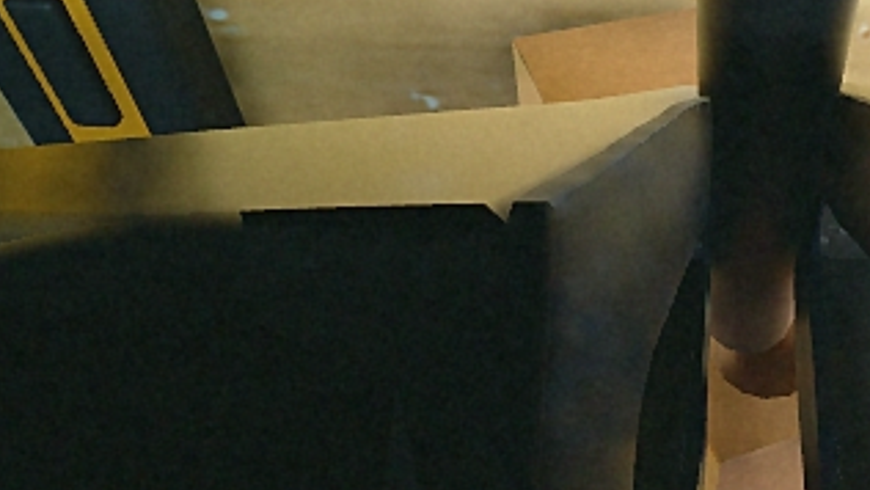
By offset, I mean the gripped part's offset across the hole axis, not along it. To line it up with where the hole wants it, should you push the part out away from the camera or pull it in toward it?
Pull in
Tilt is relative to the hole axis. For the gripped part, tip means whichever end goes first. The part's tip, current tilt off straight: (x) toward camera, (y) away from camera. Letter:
y
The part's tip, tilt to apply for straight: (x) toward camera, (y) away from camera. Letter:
x
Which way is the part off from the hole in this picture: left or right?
left
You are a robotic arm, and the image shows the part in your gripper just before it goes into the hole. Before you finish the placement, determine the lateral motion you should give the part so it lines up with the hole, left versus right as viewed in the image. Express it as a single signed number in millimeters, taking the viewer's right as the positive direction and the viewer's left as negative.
+3 mm
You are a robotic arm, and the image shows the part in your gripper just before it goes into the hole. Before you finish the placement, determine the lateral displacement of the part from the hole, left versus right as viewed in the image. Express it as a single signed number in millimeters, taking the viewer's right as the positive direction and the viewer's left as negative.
-3 mm
